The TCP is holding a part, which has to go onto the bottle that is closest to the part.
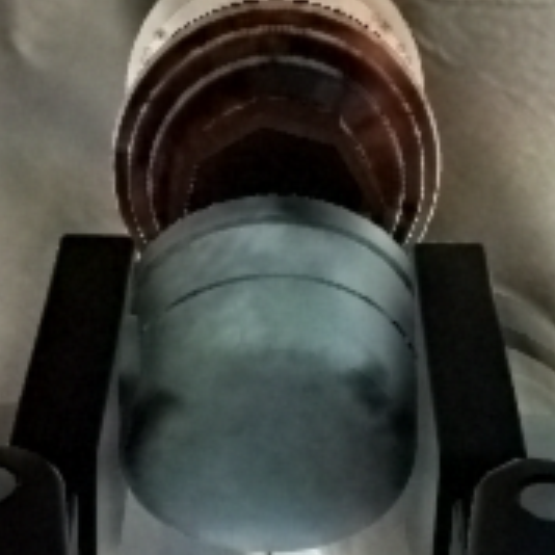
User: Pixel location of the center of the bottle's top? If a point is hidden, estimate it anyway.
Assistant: (276, 222)

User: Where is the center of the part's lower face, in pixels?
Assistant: (273, 308)

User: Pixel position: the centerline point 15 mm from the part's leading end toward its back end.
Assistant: (271, 418)

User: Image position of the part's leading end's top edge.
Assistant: (269, 190)

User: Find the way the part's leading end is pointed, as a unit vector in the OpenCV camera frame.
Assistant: [-0.04, -0.67, 0.74]

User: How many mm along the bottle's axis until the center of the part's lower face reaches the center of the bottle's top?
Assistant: Unclear when looking along the axis: roughly 8 to 28 mm. A side view would help.

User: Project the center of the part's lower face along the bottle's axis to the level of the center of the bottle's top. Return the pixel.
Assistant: (274, 261)

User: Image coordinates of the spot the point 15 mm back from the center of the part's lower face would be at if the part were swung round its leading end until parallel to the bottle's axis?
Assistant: (273, 349)

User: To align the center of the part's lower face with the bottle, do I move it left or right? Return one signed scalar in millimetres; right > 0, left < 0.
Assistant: 0

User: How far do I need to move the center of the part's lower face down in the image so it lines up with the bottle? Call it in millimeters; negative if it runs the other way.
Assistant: -4

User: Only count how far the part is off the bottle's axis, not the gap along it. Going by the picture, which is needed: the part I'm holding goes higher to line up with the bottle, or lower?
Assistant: higher

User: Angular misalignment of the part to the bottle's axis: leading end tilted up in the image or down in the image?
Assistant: Up

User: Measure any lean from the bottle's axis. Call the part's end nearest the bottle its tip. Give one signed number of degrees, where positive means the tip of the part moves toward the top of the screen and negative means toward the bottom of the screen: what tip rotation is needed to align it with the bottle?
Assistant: -28
